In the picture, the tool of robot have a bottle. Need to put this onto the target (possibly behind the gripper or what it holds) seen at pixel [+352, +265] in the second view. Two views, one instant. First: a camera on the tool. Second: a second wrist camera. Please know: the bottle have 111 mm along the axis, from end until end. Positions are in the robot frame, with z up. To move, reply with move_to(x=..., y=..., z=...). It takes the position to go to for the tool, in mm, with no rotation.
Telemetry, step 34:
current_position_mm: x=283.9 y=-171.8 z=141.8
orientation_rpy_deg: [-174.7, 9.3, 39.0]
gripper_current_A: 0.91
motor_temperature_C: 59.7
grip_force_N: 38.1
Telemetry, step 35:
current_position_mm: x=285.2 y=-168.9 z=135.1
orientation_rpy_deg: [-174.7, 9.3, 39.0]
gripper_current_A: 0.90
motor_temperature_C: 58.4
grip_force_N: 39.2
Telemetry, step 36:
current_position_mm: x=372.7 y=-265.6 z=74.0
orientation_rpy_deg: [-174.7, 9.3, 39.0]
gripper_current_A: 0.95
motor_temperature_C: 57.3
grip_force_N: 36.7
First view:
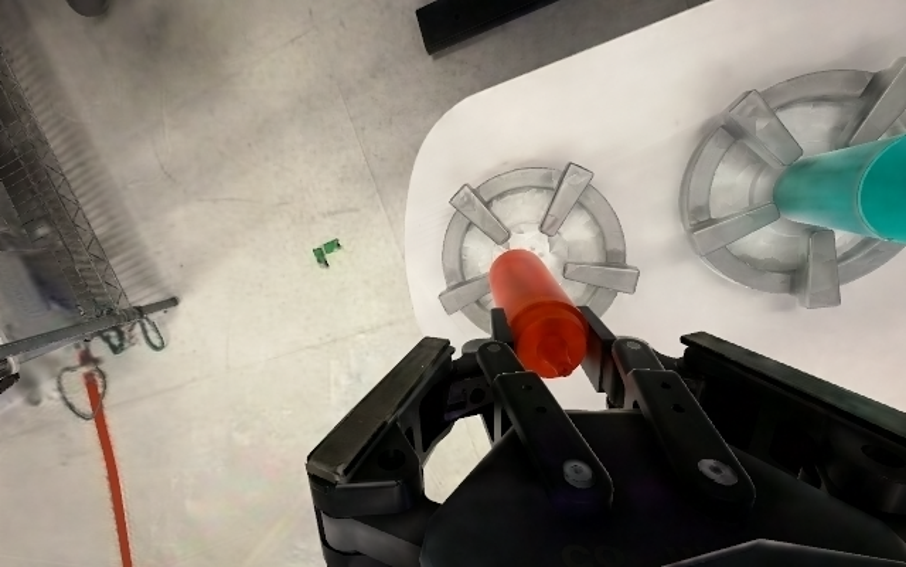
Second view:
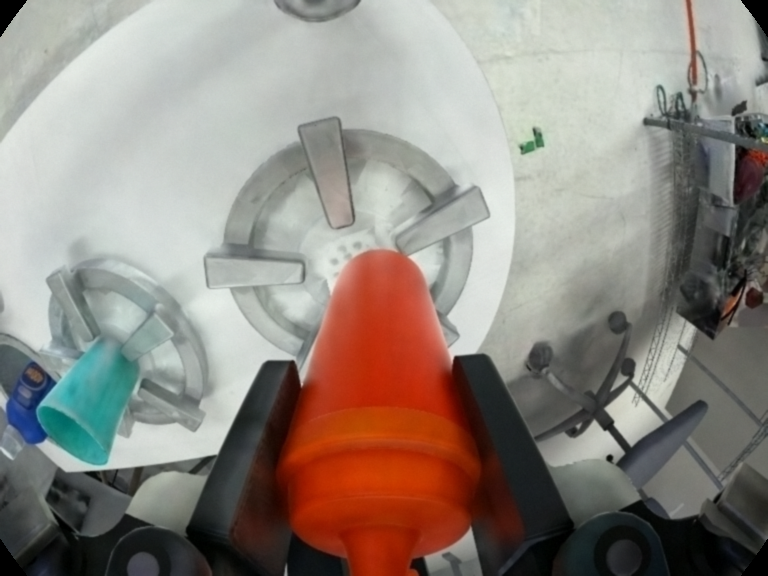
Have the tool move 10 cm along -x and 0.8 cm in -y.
move_to(x=272.7, y=-273.6, z=74.0)

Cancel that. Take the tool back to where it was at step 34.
move_to(x=283.9, y=-171.8, z=141.8)

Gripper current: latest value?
0.95 A
